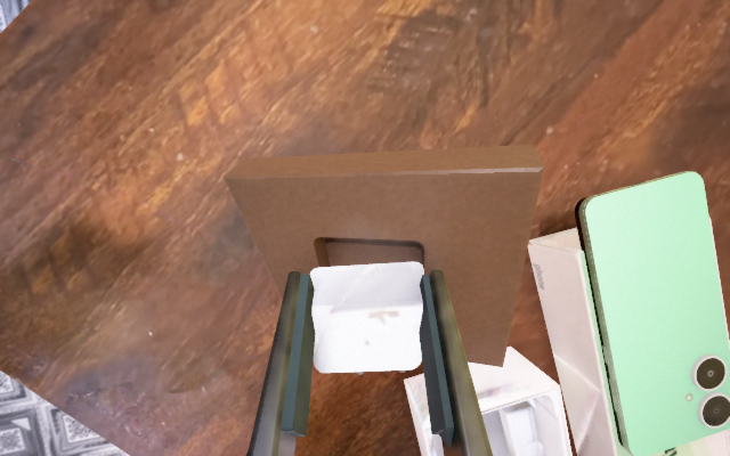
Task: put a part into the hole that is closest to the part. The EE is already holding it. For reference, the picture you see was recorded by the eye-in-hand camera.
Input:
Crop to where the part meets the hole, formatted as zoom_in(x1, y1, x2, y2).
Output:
zoom_in(260, 200, 470, 410)
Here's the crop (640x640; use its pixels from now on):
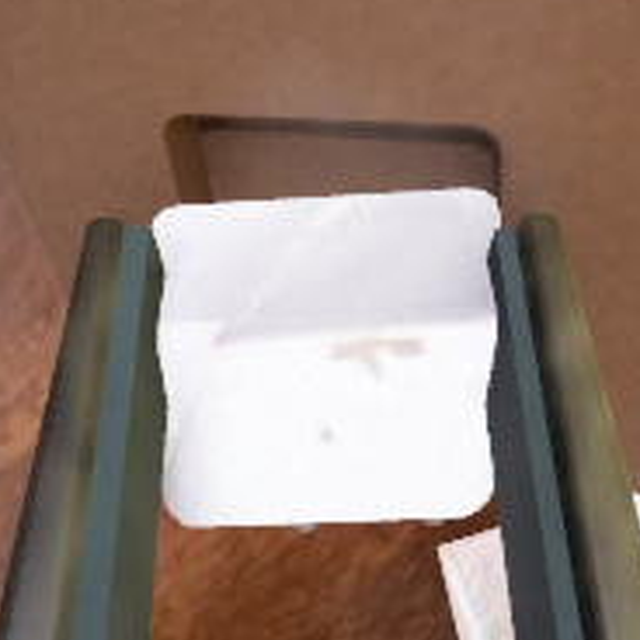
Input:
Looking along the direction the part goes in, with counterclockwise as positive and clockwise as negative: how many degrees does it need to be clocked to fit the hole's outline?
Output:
3.9°
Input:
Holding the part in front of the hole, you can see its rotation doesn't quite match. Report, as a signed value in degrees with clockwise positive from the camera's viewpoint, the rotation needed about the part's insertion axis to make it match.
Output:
-3.9 degrees
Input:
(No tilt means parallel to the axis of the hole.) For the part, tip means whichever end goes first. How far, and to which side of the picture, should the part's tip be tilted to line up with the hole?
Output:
13.5° to the right
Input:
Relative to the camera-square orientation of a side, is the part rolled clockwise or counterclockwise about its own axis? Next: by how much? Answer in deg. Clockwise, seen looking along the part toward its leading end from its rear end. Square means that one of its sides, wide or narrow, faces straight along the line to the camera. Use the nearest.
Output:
Counterclockwise, 5.3°
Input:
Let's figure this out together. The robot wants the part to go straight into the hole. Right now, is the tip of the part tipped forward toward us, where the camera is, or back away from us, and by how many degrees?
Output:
Back away from us, 3.5 degrees.
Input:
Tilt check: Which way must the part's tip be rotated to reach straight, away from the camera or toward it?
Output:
The tip must be rotated 3.5° toward the camera.
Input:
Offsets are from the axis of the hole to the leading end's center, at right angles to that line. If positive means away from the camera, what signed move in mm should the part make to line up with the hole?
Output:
-2.5 mm
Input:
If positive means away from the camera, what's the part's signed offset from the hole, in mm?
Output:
+2.5 mm
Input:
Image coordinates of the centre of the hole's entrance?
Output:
(334, 241)
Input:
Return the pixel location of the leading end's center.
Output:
(325, 297)
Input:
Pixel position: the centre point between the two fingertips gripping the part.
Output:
(322, 266)
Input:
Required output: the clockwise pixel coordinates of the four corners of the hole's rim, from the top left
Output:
(140, 112), (497, 126), (510, 359), (214, 326)
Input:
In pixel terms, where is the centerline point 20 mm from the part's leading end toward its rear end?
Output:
(324, 426)
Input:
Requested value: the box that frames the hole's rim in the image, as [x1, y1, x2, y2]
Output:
[140, 112, 510, 359]
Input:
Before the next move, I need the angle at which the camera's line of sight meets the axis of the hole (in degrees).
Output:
49.4°
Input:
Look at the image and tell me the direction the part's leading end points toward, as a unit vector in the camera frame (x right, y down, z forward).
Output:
[0.01, -0.61, 0.79]
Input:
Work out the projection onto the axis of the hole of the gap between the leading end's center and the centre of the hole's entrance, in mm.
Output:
8.1 mm
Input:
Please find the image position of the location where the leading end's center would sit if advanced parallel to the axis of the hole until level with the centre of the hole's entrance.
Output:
(338, 255)
